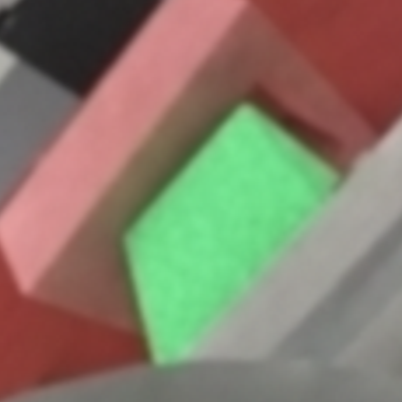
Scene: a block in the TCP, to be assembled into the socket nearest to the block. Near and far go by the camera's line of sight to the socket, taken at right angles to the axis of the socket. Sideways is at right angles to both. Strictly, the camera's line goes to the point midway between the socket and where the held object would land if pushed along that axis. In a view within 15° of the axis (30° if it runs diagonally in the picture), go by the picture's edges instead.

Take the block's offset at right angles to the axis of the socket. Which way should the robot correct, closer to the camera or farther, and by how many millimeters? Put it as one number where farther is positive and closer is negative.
+7.9 mm

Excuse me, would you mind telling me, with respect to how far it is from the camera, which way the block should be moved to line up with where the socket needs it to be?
Farther from the camera

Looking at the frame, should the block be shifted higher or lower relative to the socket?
Higher

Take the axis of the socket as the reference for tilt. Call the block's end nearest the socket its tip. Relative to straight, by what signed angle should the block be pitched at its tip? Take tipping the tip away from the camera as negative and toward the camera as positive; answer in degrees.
+10°

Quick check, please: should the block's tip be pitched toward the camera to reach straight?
Yes

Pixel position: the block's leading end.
[244, 210]

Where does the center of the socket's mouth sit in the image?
[261, 174]

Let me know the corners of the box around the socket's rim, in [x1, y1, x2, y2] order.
[158, 67, 346, 267]

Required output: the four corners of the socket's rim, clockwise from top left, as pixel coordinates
[265, 67], [346, 144], [258, 267], [158, 211]

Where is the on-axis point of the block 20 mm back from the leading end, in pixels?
[266, 249]

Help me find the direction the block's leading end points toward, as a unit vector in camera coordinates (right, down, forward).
[-0.31, -0.38, 0.87]

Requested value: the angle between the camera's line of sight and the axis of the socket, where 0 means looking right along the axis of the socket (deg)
48°

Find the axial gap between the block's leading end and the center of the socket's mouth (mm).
10.8 mm

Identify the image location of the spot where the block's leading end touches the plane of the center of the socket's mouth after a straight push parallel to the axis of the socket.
[226, 194]

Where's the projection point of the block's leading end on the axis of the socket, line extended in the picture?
[280, 189]
